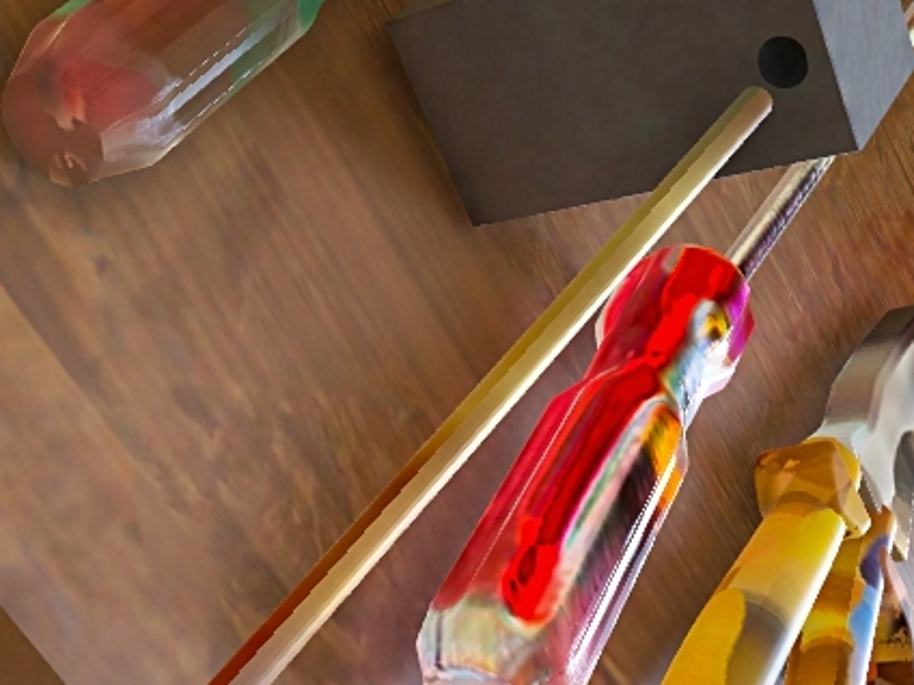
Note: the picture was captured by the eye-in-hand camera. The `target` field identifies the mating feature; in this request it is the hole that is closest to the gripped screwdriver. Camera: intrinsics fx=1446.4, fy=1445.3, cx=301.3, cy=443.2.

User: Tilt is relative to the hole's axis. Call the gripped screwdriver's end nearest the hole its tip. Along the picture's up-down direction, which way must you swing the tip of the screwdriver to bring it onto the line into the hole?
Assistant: Downward
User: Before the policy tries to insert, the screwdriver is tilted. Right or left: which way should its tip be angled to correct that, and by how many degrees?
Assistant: Left, 6 degrees
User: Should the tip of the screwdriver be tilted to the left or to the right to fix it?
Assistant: The tip should be tilted to the left.
